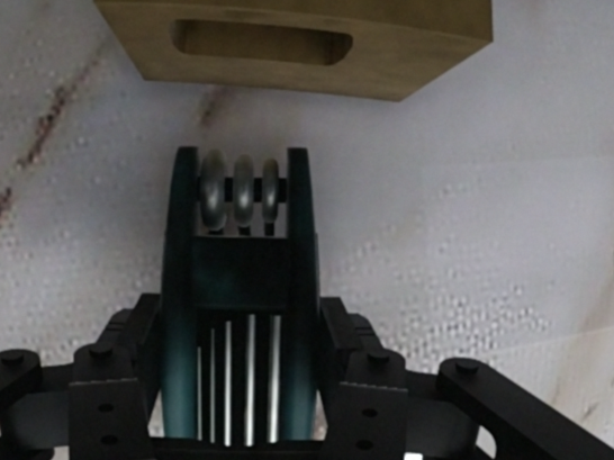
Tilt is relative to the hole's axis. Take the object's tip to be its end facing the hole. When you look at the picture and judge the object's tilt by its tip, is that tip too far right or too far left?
The tip is too far left.
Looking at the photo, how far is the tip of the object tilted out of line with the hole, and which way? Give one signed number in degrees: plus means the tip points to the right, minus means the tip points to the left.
-3°
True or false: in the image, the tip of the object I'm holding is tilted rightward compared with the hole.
False
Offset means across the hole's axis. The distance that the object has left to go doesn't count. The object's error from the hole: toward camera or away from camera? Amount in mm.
Away from camera, 9 mm.
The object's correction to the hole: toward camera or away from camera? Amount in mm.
Toward camera, 9 mm.
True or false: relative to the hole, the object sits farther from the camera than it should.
True
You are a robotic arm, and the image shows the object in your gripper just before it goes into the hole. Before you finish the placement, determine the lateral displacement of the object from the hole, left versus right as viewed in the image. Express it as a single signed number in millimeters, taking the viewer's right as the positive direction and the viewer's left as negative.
-2 mm
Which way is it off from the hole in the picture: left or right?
Left
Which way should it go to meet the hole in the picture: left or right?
Right
